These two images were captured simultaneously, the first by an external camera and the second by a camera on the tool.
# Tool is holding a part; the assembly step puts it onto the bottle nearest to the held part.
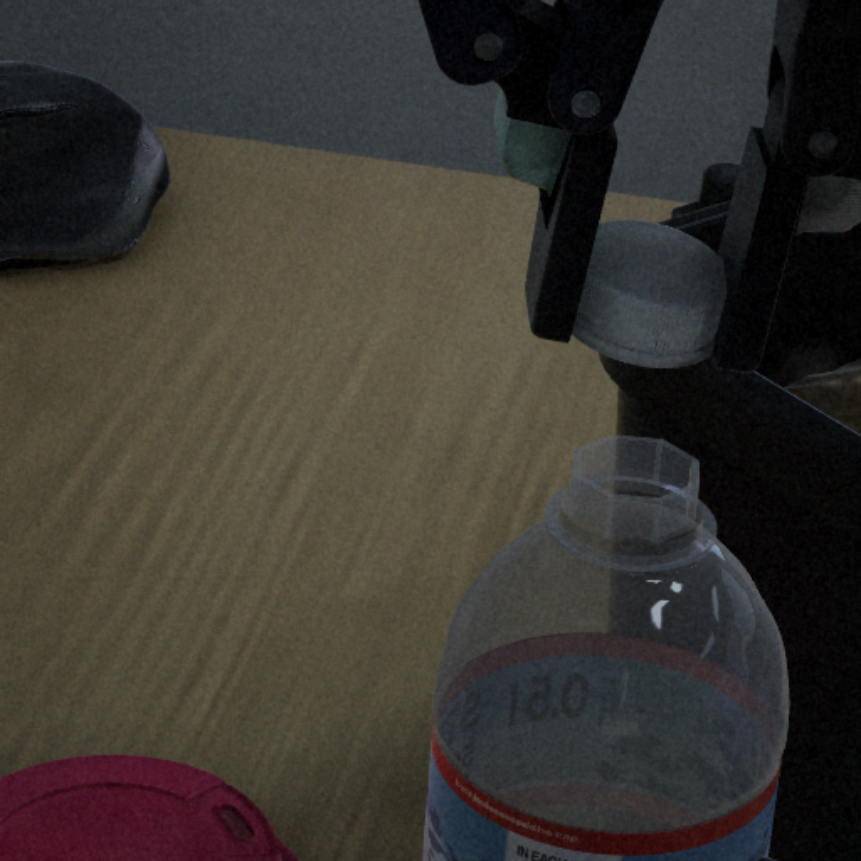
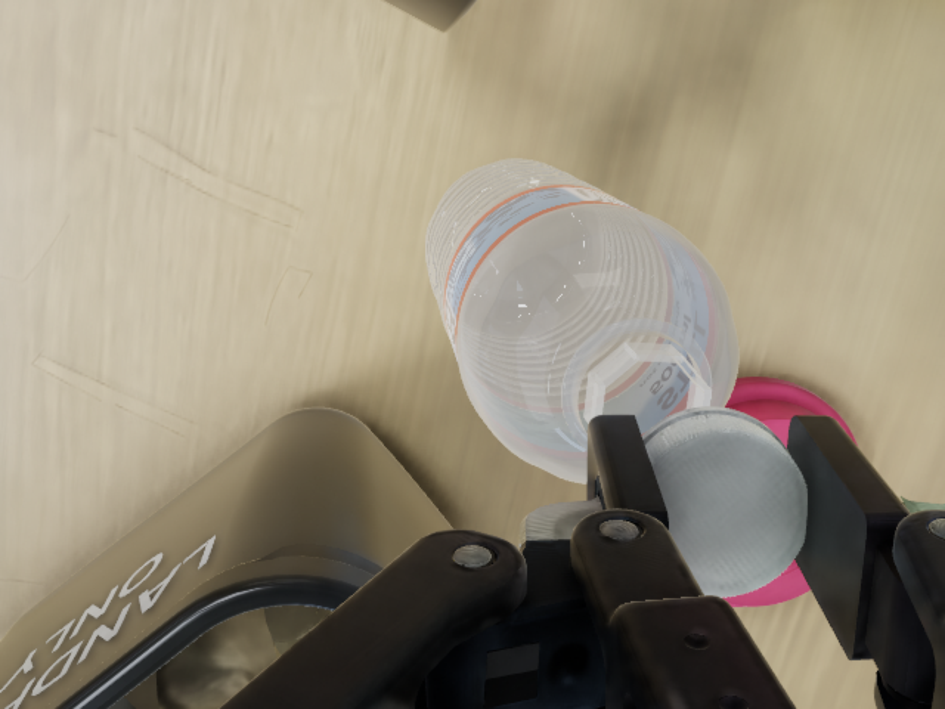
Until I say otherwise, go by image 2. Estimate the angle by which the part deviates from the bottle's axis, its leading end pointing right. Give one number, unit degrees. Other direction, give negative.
8.0

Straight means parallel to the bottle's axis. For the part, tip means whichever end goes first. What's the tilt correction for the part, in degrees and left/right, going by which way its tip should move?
8.0° left

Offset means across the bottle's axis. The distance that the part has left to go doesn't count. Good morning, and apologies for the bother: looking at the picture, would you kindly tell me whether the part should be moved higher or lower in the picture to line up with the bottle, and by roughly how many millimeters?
Higher, by 5.1 mm

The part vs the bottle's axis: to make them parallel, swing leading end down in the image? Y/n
no
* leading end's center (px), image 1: (636, 320)
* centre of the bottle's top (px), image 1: (636, 467)
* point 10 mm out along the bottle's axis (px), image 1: (641, 418)
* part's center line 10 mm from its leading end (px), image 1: (650, 272)
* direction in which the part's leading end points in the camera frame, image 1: [-0.20, 0.81, 0.55]
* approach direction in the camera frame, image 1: [-0.06, 0.87, 0.50]
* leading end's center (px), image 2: (706, 490)
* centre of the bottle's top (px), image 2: (652, 411)
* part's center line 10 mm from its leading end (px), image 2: (719, 511)
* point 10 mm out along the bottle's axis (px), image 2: (667, 428)
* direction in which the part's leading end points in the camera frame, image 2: [0.03, -0.19, 0.98]
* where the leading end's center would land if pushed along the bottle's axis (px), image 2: (661, 436)
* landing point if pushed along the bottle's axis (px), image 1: (622, 452)

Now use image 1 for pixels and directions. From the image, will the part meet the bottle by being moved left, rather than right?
No

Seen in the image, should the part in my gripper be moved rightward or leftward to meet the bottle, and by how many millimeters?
Rightward, 2.6 mm
